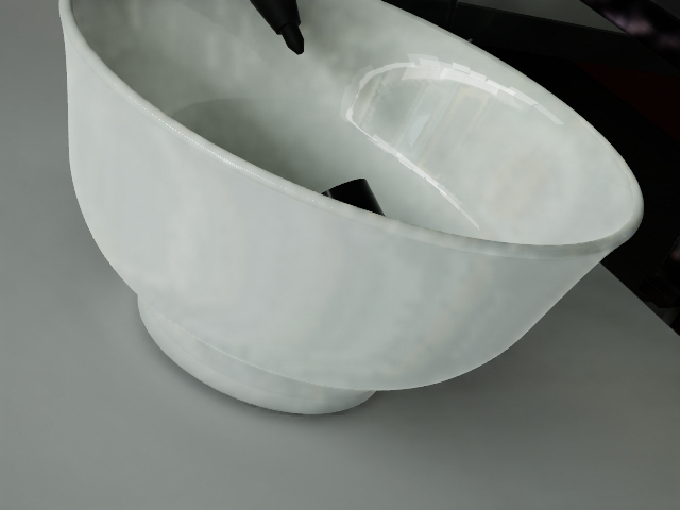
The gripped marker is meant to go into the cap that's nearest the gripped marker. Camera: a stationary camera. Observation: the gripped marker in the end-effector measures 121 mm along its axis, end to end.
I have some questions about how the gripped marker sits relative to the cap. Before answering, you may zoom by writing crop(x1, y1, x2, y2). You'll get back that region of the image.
crop(170, 0, 520, 350)
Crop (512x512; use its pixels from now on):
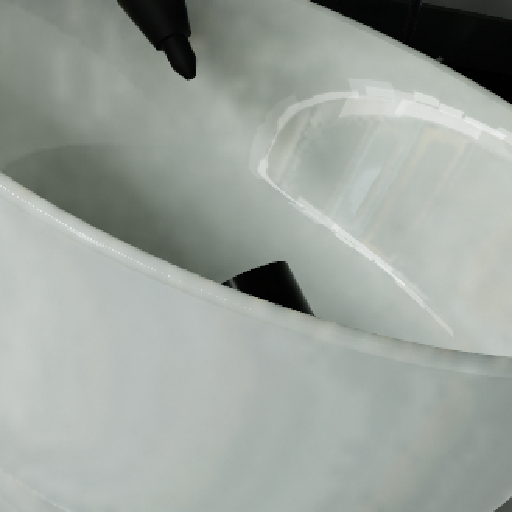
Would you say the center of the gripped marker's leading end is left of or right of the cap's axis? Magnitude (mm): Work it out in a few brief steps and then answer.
Leading end at (192, 79), cap at (241, 285)
Gap along the axis ≈ 31.6 mm
Pushed straight in, it lands at (279, 264)
Its miss has a component of 43.8 px right
Scale that way ≈ 6.71 px/mm
Offset = 43.8 / 6.71 = 6.5 mm
So: right, 6.5 mm
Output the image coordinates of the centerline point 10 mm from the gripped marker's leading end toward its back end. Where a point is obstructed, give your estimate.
(164, 22)
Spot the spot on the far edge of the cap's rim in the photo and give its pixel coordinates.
(245, 293)
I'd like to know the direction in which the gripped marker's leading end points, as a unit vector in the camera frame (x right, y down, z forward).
[0.42, 0.89, -0.16]
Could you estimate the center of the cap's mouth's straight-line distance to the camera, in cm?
25.4 cm
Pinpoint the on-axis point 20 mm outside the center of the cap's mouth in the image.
(186, 168)
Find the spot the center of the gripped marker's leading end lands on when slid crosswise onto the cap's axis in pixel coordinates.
(155, 101)
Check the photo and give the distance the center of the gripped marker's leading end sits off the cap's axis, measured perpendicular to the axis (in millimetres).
6.8 mm
